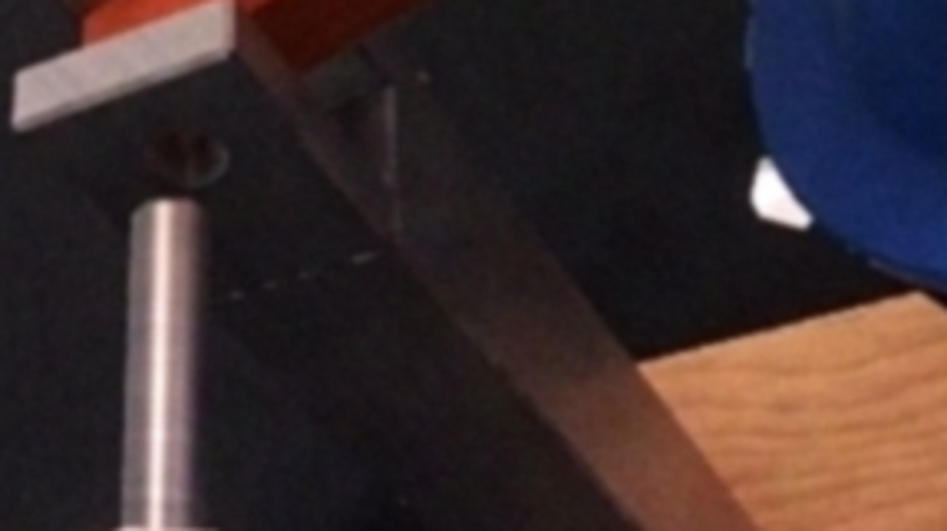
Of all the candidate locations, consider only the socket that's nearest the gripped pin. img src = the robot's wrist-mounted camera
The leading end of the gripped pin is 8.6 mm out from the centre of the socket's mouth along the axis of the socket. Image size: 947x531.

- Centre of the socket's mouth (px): (182, 159)
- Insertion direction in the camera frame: [0.03, -0.90, 0.43]
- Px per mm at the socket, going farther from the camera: 7.4
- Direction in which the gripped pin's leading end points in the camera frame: [0.02, -0.94, 0.33]
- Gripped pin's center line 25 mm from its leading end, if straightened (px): (162, 501)

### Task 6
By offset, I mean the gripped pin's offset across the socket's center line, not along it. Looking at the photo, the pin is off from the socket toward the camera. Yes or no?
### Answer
Yes

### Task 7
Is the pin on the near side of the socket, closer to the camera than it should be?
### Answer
Yes
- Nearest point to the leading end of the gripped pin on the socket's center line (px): (179, 249)
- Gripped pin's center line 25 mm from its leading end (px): (163, 517)

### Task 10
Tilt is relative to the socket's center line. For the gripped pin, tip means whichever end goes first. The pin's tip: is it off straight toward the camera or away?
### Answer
Toward, by 7°.
